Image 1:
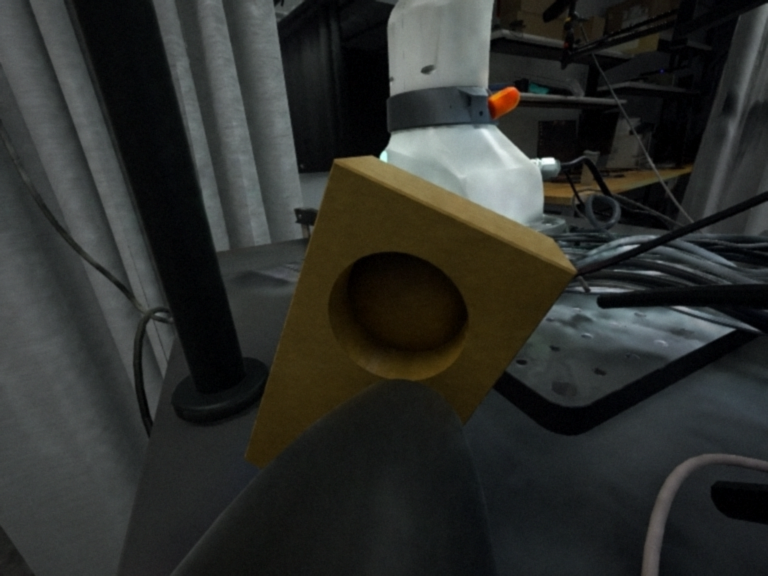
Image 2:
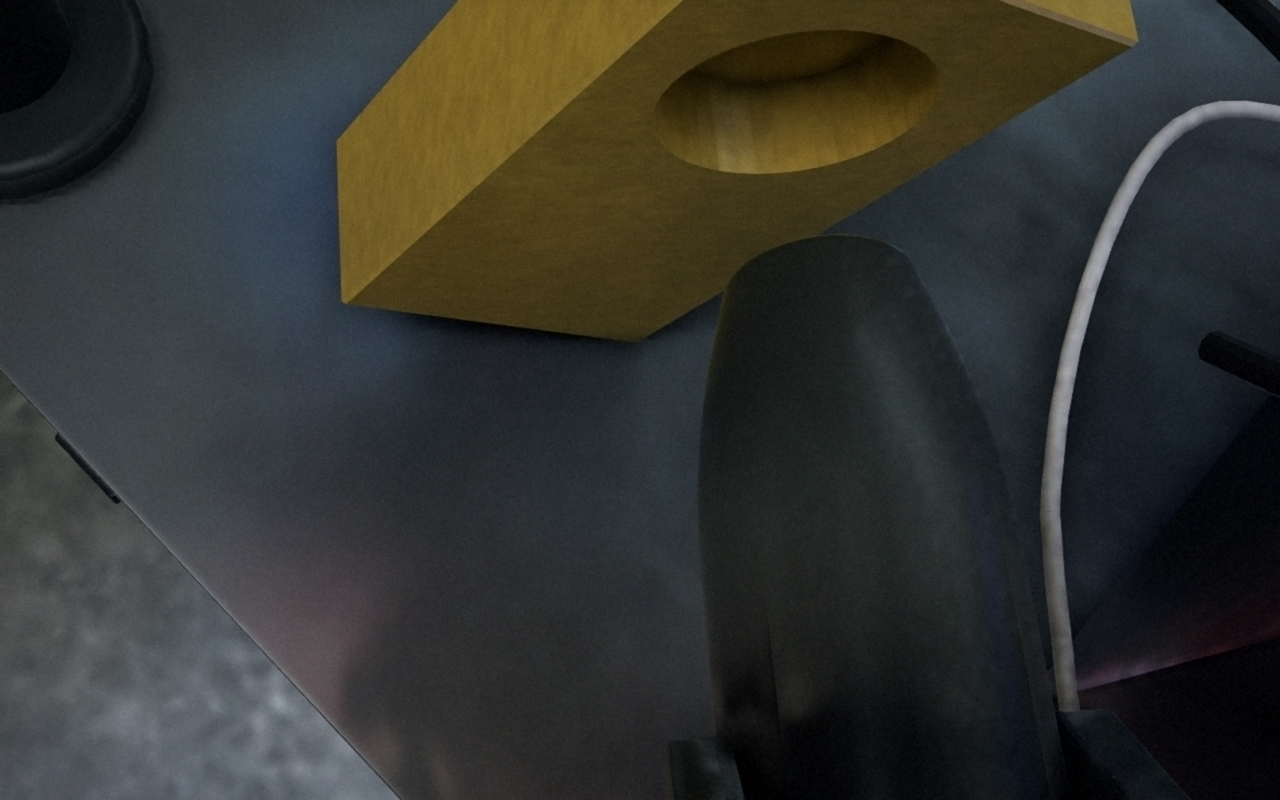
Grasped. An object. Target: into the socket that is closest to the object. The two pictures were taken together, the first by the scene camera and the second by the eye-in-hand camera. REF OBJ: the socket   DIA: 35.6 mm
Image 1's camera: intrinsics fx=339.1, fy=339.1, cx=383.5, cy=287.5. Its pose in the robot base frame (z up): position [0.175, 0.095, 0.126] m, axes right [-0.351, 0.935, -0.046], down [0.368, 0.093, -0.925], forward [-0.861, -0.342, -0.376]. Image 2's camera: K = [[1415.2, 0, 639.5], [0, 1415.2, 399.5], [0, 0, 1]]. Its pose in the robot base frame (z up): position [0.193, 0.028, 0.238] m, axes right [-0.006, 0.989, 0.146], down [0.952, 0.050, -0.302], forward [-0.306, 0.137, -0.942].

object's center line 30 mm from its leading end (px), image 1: (359, 561)
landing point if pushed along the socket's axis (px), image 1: (418, 383)
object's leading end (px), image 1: (407, 425)
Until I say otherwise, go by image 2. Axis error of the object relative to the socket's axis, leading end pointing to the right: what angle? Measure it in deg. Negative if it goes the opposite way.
-0.5
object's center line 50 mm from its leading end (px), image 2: (870, 644)
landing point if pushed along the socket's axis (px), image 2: (803, 173)
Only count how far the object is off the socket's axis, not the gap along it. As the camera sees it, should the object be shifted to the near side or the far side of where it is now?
the near side
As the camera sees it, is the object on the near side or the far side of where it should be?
the far side
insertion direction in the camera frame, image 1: [0.26, -0.37, 0.89]
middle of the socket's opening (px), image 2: (795, 108)
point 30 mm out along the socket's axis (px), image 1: (353, 403)
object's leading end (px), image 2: (817, 275)
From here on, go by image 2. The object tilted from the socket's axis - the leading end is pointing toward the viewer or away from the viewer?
away
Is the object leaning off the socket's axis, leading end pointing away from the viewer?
yes
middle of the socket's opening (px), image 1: (394, 321)
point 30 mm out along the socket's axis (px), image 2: (826, 336)
